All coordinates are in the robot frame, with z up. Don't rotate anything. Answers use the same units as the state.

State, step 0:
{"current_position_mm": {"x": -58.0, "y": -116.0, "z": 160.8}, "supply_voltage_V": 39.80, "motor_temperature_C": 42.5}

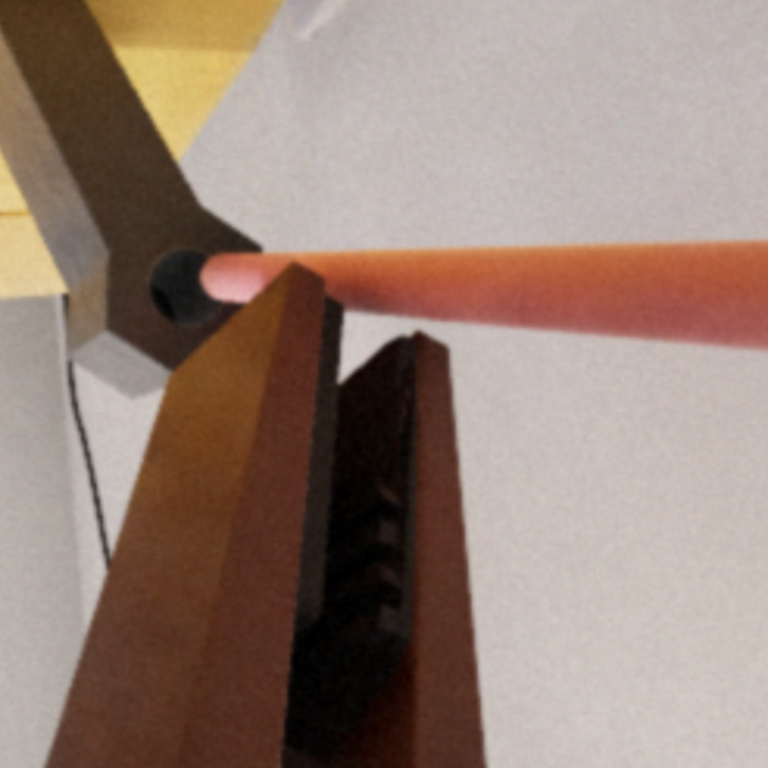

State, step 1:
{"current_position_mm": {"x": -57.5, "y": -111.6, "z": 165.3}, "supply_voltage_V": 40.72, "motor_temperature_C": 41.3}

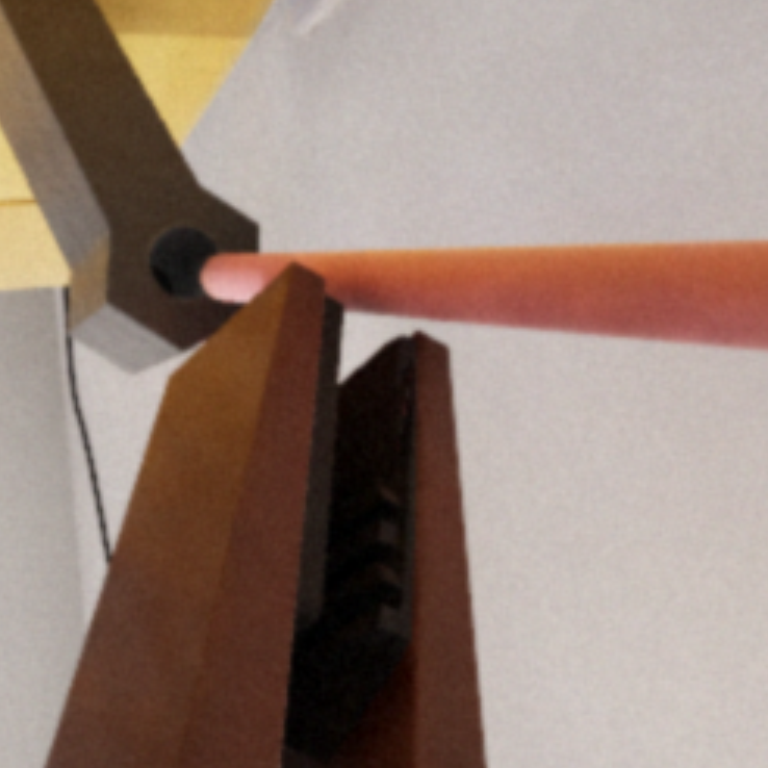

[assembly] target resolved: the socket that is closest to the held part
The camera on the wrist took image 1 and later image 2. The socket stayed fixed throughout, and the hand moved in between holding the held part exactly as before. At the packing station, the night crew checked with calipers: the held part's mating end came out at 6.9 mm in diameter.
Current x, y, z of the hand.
{"x": -57.5, "y": -111.6, "z": 165.3}
